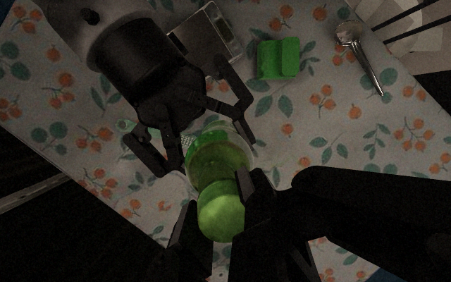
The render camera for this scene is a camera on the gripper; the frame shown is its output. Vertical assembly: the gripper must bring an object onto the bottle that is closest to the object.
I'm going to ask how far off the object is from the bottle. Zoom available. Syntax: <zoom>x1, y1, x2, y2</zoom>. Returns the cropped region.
<zoom>170, 160, 270, 260</zoom>
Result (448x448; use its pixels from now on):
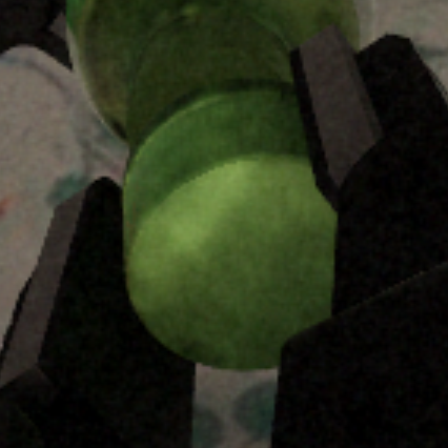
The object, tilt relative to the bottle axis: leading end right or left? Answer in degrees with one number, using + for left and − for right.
+7
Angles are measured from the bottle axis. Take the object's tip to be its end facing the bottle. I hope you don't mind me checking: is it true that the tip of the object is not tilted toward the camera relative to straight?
No
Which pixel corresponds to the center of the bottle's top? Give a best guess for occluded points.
(212, 128)
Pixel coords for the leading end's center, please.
(243, 181)
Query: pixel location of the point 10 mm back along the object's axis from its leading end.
(252, 232)
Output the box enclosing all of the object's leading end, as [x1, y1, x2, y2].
[122, 76, 360, 278]
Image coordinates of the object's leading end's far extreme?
(234, 279)
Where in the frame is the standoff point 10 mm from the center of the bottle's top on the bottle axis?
(209, 157)
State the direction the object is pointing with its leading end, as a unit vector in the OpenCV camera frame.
[-0.12, -0.34, 0.93]
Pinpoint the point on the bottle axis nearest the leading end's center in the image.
(207, 184)
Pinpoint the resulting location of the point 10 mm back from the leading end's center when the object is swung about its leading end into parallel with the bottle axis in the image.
(242, 219)
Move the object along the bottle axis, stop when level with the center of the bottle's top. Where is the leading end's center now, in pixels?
(243, 126)
